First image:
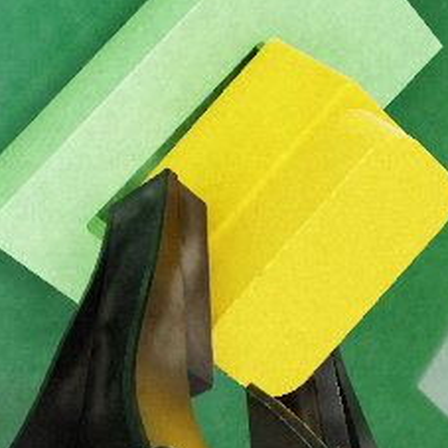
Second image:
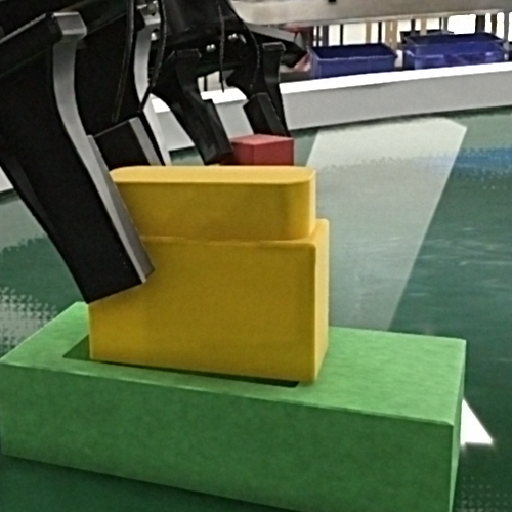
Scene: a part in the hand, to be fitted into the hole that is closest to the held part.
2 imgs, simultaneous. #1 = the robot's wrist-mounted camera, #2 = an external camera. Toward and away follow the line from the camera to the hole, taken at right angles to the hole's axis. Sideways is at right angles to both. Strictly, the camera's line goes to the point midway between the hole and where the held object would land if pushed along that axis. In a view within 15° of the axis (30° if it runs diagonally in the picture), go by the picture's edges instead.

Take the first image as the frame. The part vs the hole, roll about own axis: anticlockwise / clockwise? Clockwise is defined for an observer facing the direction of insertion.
anticlockwise
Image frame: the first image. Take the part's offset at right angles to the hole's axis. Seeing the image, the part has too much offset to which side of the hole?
The right
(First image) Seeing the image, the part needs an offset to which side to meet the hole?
The left
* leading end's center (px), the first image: (232, 157)
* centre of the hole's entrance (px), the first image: (216, 172)
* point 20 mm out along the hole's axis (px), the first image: (245, 206)
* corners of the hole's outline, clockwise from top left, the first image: (261, 39), (338, 121), (173, 297), (83, 227)
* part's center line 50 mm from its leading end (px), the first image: (325, 258)
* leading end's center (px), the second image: (207, 352)
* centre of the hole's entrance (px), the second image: (188, 351)
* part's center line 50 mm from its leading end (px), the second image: (204, 188)
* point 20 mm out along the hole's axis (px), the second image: (187, 288)
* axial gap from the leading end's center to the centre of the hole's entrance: 0.000 m
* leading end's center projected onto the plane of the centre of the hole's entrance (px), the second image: (207, 354)
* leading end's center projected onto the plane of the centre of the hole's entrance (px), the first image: (231, 157)
